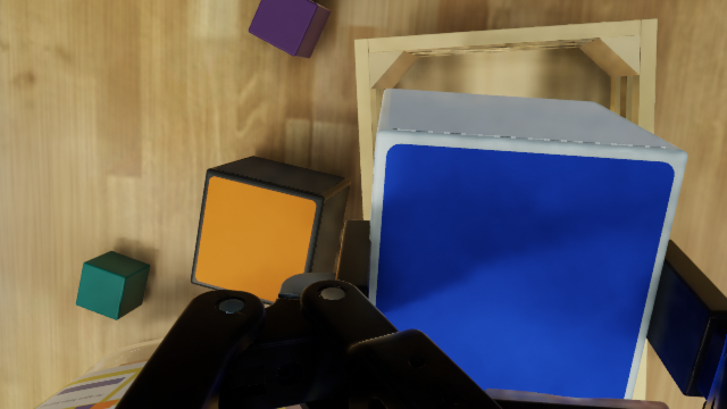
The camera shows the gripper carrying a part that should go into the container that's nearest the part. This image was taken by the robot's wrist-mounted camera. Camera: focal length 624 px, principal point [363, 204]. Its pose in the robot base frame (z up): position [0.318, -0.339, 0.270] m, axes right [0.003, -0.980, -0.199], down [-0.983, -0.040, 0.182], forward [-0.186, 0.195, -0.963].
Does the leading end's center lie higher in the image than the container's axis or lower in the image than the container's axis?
Higher
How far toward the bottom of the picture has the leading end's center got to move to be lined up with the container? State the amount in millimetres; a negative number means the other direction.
20.7
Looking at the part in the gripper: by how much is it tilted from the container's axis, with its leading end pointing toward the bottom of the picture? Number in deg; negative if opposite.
-8
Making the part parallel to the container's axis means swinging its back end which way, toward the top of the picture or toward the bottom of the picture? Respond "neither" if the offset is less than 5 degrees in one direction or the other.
Up
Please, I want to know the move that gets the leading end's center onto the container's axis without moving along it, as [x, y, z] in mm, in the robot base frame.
[-20.7, -9.2, 0.0]
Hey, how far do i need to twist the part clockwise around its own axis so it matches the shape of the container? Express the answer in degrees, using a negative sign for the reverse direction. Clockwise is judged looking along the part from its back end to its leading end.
-7
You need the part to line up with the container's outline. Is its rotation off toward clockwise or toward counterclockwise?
It's off toward clockwise.
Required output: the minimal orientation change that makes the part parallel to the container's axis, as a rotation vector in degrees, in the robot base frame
[-8, 8, 0]
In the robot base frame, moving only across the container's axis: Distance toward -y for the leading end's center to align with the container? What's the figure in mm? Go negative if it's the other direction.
9.2
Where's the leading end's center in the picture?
[477, 195]
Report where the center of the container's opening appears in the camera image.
[500, 237]
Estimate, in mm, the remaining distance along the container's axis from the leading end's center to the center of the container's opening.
Can't tell exactly from nearly end-on: roughly 12 to 39 mm. A look from the side would settle it.
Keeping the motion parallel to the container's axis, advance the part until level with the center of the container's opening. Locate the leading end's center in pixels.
[479, 184]
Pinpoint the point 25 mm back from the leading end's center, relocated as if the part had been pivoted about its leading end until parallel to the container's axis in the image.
[475, 208]
